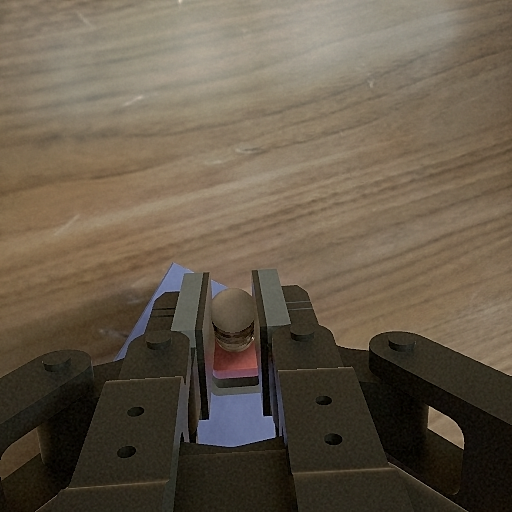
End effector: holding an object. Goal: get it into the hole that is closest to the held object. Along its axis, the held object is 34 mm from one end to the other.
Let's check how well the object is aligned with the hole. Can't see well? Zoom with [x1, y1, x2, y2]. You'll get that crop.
[170, 260, 340, 430]
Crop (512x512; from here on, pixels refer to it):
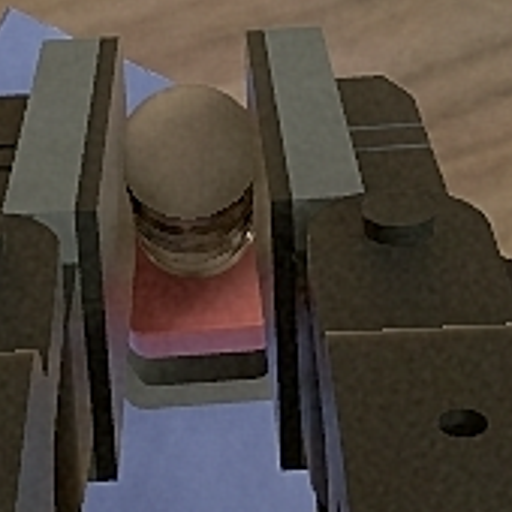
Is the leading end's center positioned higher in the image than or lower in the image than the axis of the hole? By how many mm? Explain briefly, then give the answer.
Leading end at [197, 249], hole at [199, 279]
Gap along the axis ≈ 19.0 mm
Pushed straight in, it lands at [202, 295]
Its miss has a component of 16.2 px down in the image
Scale that way ≈ 8.68 px/mm
Offset = 16.2 / 8.68 = 1.9 mm
Answer: 1.9 mm lower
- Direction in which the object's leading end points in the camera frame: [-0.01, 0.40, 0.92]
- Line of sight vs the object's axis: 15°
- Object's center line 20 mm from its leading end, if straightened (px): [190, 190]
